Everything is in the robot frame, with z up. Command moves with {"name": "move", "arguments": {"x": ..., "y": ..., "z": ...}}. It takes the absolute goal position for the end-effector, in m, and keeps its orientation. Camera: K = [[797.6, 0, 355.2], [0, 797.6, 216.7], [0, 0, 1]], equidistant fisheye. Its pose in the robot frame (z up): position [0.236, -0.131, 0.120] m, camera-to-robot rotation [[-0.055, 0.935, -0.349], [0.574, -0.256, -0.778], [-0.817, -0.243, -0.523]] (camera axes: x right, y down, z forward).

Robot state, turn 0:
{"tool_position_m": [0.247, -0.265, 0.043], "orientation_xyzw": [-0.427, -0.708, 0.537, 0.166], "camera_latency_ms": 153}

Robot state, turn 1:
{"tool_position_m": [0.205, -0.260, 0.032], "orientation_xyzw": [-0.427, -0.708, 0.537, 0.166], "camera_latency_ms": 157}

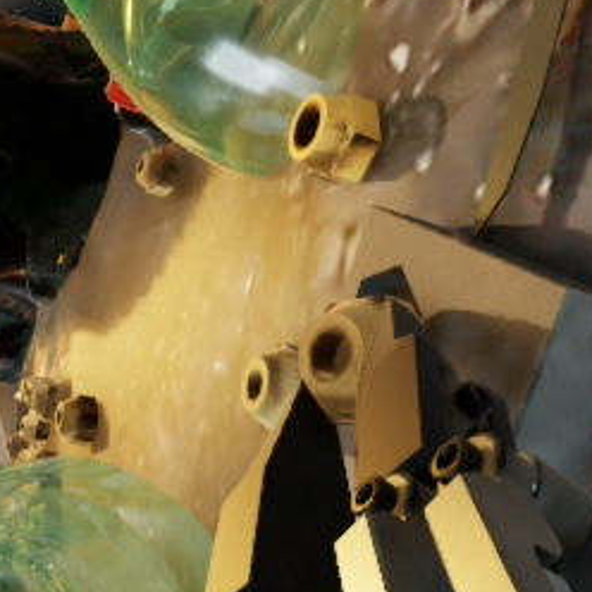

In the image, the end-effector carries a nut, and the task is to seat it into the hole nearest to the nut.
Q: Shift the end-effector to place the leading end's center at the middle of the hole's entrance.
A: {"name": "move", "arguments": {"x": 0.195, "y": -0.269, "z": 0.028}}
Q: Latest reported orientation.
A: [-0.427, -0.708, 0.537, 0.166]
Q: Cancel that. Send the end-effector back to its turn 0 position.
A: {"name": "move", "arguments": {"x": 0.247, "y": -0.265, "z": 0.043}}
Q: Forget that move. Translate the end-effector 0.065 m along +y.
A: {"name": "move", "arguments": {"x": 0.205, "y": -0.195, "z": 0.032}}
